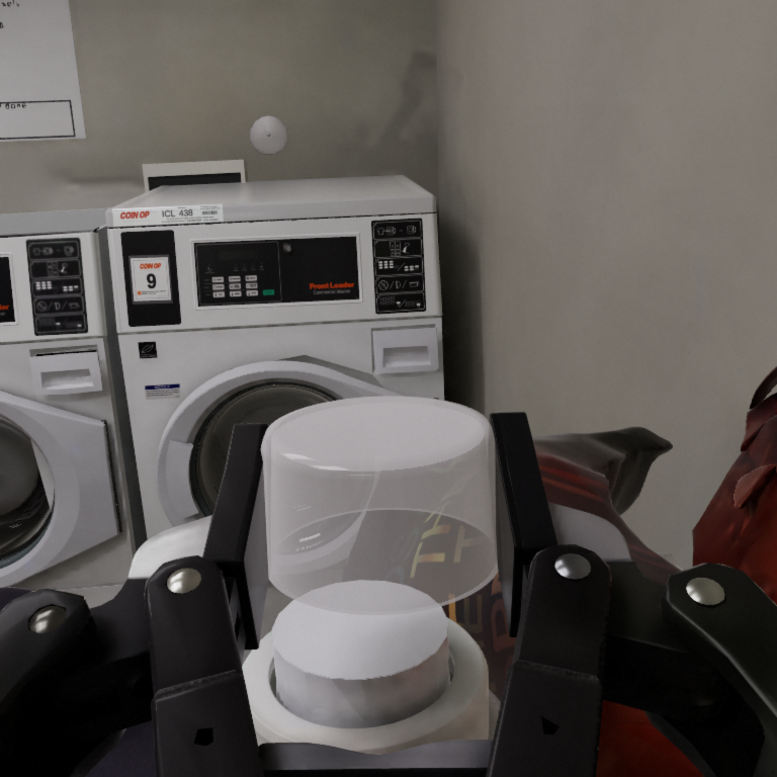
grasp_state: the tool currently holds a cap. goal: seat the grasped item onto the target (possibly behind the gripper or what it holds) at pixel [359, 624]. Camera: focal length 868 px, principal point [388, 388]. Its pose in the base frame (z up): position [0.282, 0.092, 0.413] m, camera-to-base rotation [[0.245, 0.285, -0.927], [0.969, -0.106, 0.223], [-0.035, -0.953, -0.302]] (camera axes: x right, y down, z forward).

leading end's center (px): [384, 555]
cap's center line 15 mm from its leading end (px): [380, 482]
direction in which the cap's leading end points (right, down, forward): [0.04, 0.97, 0.26]
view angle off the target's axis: 57°

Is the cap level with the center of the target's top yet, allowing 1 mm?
no
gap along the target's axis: 29.1 mm
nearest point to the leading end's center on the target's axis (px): [354, 508]
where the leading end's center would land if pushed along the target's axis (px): [389, 682]

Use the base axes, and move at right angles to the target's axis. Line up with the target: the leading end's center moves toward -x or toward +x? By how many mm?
22.3 mm -x

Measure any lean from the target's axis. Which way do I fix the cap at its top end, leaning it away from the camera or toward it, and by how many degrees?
Toward the camera, 3°

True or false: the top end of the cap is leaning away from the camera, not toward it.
True

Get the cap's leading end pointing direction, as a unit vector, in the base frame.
[0.05, -0.01, -1.00]

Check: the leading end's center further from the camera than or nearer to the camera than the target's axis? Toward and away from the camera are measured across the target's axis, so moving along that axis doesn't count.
nearer

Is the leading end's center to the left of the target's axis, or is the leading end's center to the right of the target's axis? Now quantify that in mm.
5.7 mm right

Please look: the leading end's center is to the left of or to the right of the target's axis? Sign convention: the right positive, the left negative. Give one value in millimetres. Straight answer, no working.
5.7

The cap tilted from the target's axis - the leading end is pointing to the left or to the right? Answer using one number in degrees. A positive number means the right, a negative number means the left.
0

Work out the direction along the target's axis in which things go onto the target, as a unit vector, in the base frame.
[0.00, 0.00, -1.00]
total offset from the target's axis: 22.3 mm
